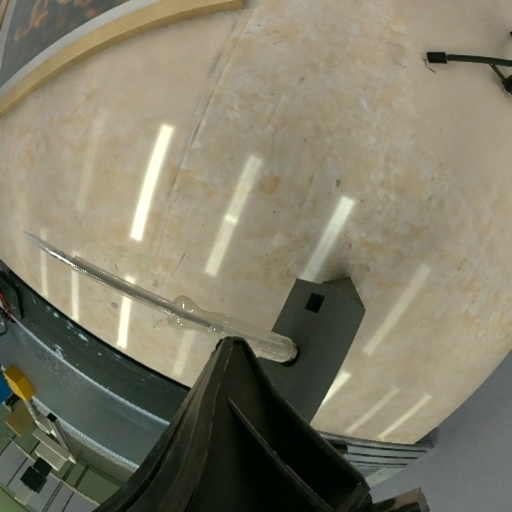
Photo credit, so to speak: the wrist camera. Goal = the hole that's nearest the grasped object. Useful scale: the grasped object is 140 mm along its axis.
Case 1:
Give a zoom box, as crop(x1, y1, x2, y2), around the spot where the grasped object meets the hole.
crop(230, 290, 360, 420)
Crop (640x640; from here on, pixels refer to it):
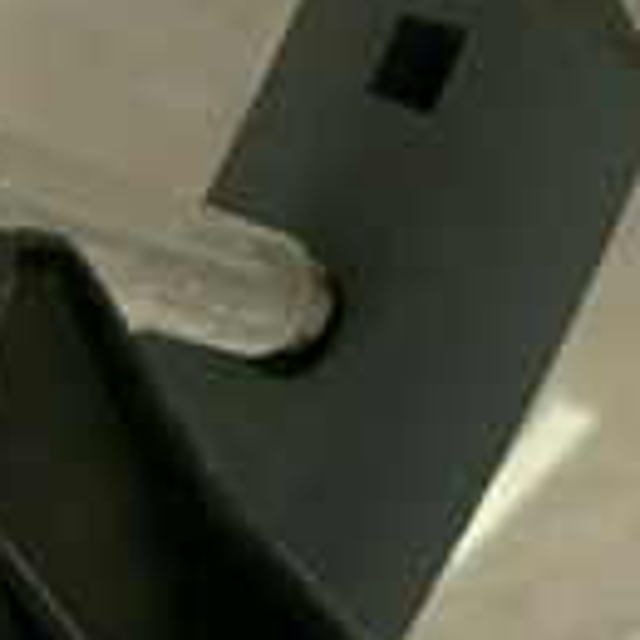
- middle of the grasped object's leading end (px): (294, 303)
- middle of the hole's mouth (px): (293, 318)
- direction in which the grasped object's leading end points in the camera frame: [0.69, 0.45, 0.56]
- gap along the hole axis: 5.6 mm
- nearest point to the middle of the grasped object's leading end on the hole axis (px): (264, 308)
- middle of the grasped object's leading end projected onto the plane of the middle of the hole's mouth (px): (322, 313)

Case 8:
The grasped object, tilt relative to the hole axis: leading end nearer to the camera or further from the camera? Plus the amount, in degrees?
1.2 degrees further

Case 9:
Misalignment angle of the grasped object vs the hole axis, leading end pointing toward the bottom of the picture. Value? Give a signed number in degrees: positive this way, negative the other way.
-1.7

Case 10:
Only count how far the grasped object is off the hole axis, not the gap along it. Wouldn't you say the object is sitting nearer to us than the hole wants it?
Yes

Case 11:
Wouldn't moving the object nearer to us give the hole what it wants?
No
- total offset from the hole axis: 4.5 mm
